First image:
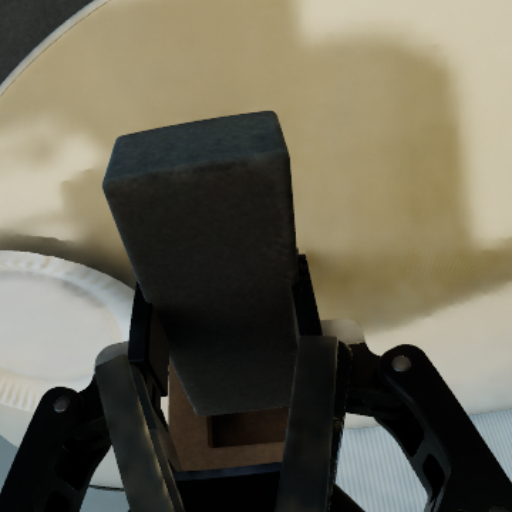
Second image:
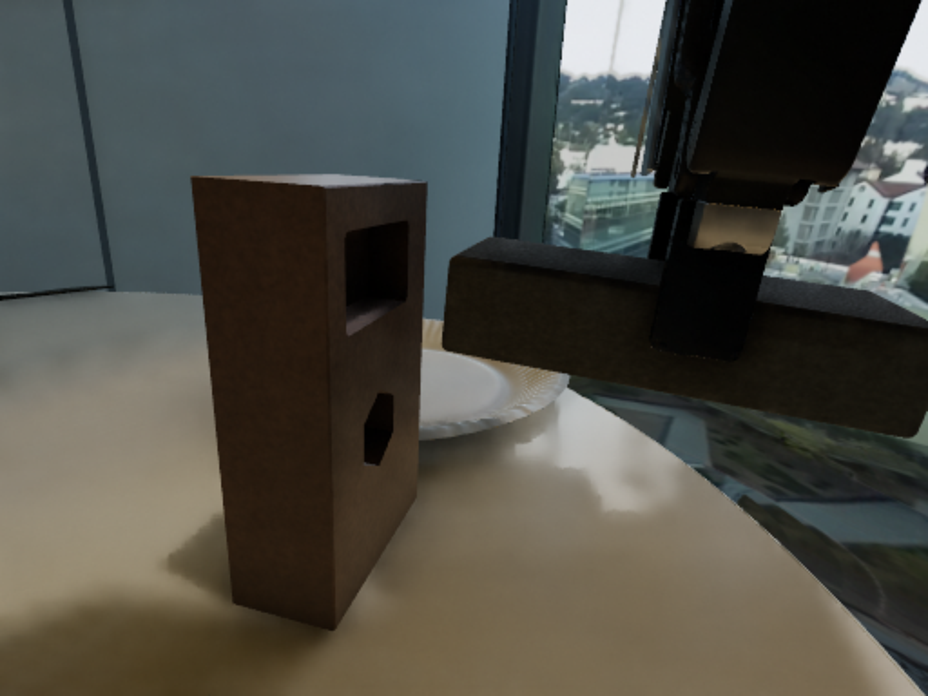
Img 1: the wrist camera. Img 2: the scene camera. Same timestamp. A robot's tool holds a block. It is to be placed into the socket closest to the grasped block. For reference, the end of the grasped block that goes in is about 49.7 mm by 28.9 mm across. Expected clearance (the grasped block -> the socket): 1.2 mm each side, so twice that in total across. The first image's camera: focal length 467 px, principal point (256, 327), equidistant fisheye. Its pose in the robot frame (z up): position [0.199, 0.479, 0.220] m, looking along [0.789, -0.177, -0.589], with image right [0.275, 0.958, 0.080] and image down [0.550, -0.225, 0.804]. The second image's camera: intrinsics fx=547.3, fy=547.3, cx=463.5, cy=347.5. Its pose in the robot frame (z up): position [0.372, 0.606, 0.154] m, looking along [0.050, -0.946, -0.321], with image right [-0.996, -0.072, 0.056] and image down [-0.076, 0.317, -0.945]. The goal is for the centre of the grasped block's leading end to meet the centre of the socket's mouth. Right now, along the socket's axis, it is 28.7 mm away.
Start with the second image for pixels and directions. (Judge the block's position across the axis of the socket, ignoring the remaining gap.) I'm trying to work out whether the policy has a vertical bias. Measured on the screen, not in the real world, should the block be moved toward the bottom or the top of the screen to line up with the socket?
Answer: Top

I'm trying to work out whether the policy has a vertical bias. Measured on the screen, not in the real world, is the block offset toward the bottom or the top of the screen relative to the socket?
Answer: Bottom

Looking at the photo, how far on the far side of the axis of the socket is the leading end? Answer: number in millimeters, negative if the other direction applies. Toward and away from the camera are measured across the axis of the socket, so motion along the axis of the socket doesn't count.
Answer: 1.6

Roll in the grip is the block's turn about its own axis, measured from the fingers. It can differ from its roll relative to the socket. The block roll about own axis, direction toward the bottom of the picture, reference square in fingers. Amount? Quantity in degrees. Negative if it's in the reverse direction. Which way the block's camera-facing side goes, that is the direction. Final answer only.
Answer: 1

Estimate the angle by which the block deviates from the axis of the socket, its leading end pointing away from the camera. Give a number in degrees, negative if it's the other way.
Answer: -1

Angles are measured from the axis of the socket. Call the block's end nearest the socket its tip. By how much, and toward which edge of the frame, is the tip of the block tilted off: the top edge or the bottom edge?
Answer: 3° toward the top edge

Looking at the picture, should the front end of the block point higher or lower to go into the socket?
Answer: lower

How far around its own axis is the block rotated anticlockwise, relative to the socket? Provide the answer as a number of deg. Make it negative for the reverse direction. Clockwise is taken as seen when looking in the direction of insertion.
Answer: 1
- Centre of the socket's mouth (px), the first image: (256, 416)
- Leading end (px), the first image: (247, 386)
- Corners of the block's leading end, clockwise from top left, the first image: (195, 368), (295, 354), (304, 405), (197, 419)
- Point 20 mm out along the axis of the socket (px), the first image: (252, 399)
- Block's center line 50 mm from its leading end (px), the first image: (232, 317)
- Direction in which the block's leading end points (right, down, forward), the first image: [0.10, 0.62, 0.78]
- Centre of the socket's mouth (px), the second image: (380, 271)
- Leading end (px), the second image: (464, 286)
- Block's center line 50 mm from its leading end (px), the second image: (621, 312)
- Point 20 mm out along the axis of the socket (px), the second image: (438, 278)
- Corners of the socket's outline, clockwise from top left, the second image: (344, 232), (409, 217), (407, 300), (346, 338)
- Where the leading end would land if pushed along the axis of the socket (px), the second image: (382, 277)
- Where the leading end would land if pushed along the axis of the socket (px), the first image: (253, 413)

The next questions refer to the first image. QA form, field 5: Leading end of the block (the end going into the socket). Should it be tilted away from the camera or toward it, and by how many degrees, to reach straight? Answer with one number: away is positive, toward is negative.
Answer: 3°

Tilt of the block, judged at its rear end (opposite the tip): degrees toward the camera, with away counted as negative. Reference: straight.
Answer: -3°
